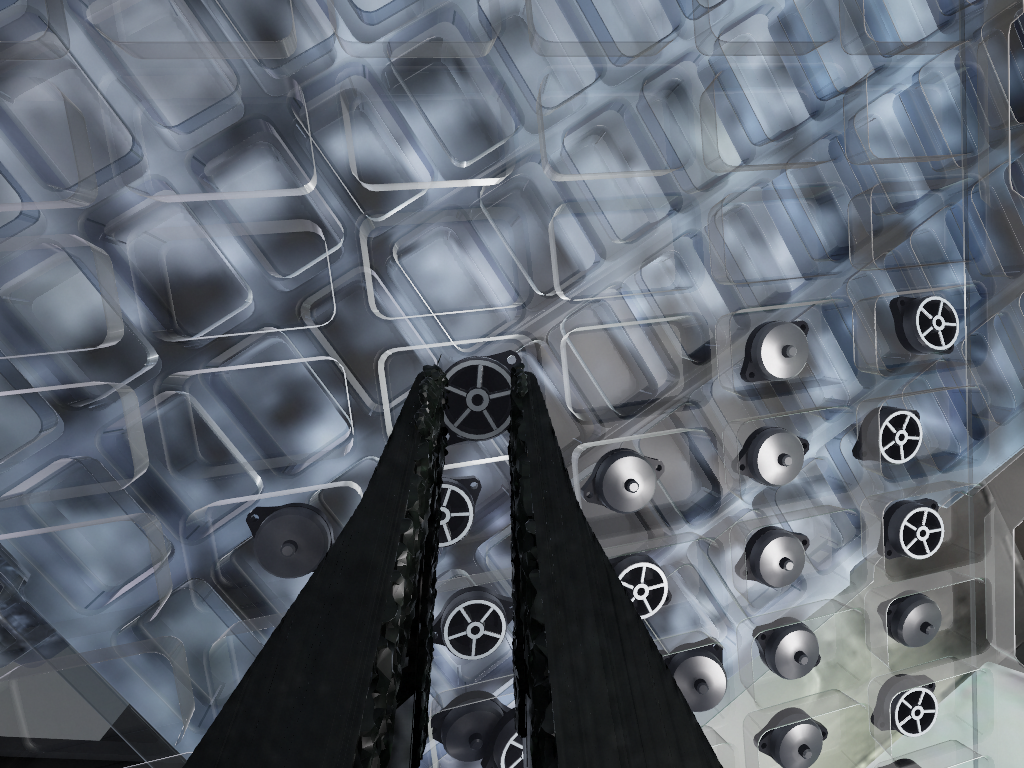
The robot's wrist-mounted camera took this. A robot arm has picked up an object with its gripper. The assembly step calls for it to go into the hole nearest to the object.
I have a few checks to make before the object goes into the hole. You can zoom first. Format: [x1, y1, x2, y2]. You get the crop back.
[240, 180, 610, 550]
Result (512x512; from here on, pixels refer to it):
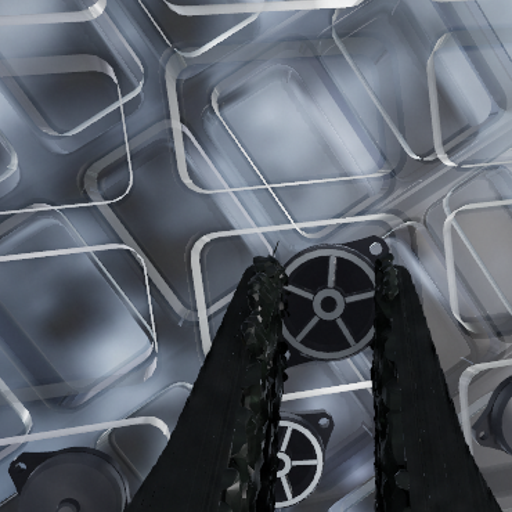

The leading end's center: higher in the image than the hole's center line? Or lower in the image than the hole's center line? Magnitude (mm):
lower, 0.2 mm
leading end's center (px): [330, 300]
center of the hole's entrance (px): [309, 291]
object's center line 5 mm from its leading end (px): [329, 303]
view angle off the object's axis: 5°
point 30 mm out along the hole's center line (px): [328, 310]
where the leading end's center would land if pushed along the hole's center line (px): [320, 292]
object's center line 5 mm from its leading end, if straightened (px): [334, 303]
